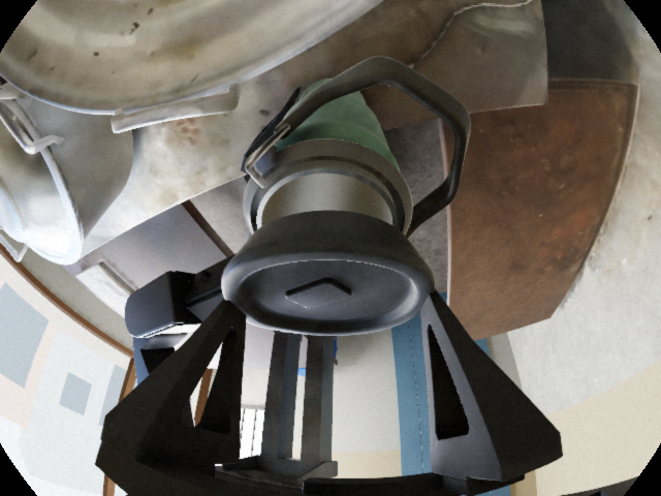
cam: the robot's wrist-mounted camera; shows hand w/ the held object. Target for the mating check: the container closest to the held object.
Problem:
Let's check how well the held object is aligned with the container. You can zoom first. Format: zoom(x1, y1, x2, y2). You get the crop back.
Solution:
zoom(170, 140, 460, 430)
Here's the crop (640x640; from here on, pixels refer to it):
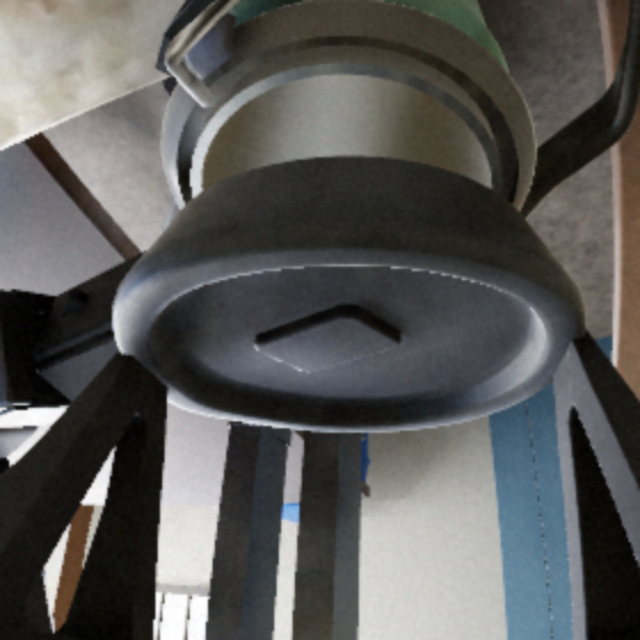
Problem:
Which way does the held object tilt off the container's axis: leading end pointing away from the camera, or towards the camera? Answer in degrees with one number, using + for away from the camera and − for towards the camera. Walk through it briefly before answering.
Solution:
If it were straight, the held object would be seen about 51° from end-on
It's seen about 60° from end-on
Its tail end leans 60 - 51 = 9° away from the camera, so its leading end points towards the camera
Answer: -9
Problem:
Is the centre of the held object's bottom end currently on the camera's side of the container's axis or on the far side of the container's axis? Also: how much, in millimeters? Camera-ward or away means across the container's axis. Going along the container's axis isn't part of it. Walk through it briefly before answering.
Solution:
Leading end at [342, 282], container at [345, 201]
Gap along the axis ≈ 19.6 mm
Pushed straight on, it lands at [345, 213]
Its miss has a component of 12.3 px away from the camera
Scale that way ≈ 3.26 px/mm
Offset = 12.3 / 3.26 = 3.8 mm
Answer: far side, 3.8 mm
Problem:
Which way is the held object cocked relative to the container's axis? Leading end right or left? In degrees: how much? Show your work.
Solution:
Leading end at [342, 282]
10 mm back along its center line: [341, 326]
If it were straight, that would be at [340, 322]
The difference has a component of 1.1 px right
At about 5.25 px/mm, that's 1.1 / 5.25 = 0.2 mm
Its tail end leans asin(0.2 / 10) = 1° that way, so its leading end points left
Answer: left, 1°
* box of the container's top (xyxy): [189, 65, 500, 297]
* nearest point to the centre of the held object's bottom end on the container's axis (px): [342, 270]
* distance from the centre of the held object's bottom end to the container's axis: 3.8 mm
